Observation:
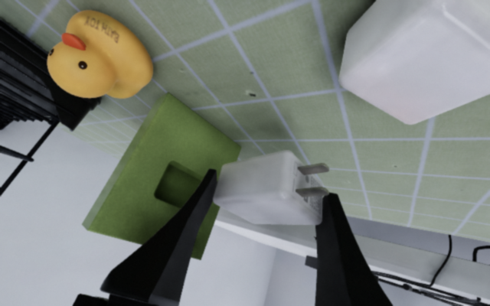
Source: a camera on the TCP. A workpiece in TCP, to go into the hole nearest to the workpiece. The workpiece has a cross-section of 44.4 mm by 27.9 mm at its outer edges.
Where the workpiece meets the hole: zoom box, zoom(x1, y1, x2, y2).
zoom(100, 6, 400, 306)
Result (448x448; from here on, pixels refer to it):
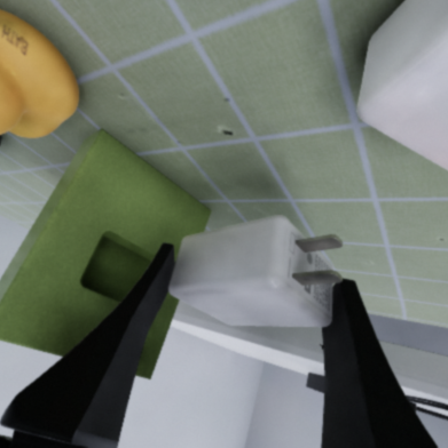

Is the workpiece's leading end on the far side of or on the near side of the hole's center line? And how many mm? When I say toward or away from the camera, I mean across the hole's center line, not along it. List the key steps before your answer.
Leading end at (205, 282), hole at (131, 274)
Gap along the axis ≈ 37.2 mm
Pushed straight in, it lands at (160, 278)
Its miss has a component of 29.4 px to the far side
Scale that way ≈ 1.64 px/mm
Offset = 29.4 / 1.64 = 17.9 mm
Answer: 17.9 mm to the far side

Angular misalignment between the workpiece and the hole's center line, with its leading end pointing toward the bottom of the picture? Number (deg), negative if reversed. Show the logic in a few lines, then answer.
Leading end at (205, 282)
50 mm back along its center line: (304, 273)
If it were straight, that would be at (298, 290)
The difference has a component of 18.2 px toward the top of the picture
At about 2.8 px/mm, that's 18.2 / 2.8 = 6.5 mm
Its rear end leans asin(6.5 / 50) = 7° that way, so its leading end points toward the bottom of the picture
Answer: 7

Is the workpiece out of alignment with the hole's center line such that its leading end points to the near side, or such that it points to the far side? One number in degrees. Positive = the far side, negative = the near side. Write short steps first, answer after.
If it were straight, the workpiece would be seen about 42° from end-on
It's seen about 47° from end-on
Its rear end leans 47 - 42 = 5° to the far side, so its leading end points to the near side
Answer: -5

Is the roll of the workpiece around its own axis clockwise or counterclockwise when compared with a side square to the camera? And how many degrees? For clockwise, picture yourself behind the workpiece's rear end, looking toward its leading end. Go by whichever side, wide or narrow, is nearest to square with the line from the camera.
26 deg clockwise

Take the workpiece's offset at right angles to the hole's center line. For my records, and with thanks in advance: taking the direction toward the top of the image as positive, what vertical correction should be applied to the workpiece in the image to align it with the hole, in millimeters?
+1.0 mm

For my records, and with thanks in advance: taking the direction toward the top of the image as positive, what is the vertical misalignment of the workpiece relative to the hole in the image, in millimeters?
-1.0 mm

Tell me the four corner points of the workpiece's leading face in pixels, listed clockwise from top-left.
(180, 236), (237, 274), (227, 324), (164, 292)

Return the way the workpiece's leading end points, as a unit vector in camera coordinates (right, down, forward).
[-0.75, 0.19, 0.63]

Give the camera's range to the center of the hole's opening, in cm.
17.3 cm

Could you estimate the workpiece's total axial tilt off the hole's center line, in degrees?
9
